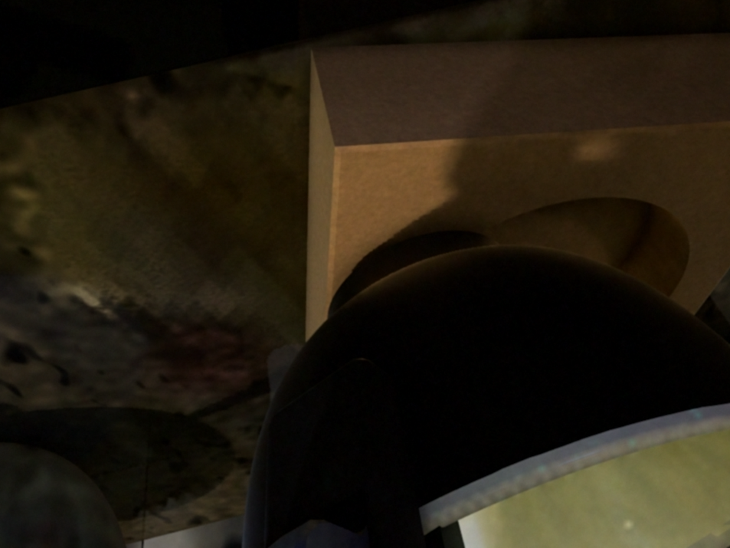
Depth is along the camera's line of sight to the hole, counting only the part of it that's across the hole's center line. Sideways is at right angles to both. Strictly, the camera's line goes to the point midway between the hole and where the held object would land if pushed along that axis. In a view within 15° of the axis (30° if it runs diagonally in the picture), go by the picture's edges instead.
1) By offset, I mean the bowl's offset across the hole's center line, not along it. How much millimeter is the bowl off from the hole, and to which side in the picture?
30.9 mm to the left

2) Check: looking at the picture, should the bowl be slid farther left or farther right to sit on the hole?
Farther right

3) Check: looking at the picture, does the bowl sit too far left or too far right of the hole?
Too far left

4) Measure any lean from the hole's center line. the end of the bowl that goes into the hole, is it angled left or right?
left

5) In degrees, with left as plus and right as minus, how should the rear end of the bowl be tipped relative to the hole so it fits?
+5°

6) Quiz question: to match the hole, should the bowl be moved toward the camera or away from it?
Away from it

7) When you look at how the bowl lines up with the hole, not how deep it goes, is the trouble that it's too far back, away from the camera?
No
